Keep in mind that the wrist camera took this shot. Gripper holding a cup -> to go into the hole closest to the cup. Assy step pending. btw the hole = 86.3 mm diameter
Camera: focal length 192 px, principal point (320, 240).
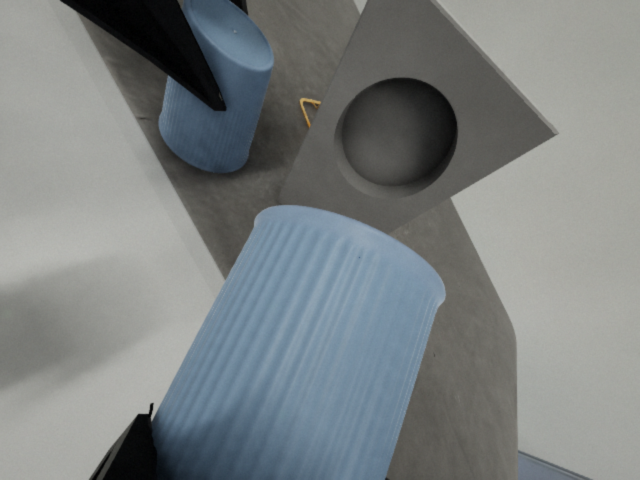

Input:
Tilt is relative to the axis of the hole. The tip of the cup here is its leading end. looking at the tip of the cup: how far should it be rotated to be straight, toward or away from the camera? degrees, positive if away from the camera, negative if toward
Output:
+11°
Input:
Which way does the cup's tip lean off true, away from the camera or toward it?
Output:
Toward
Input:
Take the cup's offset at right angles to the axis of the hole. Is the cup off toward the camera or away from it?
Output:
away
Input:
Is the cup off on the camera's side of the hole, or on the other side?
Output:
the other side
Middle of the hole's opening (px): (387, 151)
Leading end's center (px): (338, 267)
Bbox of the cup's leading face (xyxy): [256, 203, 446, 308]
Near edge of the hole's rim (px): (417, 79)
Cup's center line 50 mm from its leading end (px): (286, 389)
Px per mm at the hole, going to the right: 1.3
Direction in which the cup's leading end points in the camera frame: [0.41, -0.81, 0.41]
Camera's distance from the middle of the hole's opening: 16.7 cm
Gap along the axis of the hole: 0.1056 m
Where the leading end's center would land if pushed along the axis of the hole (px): (384, 159)
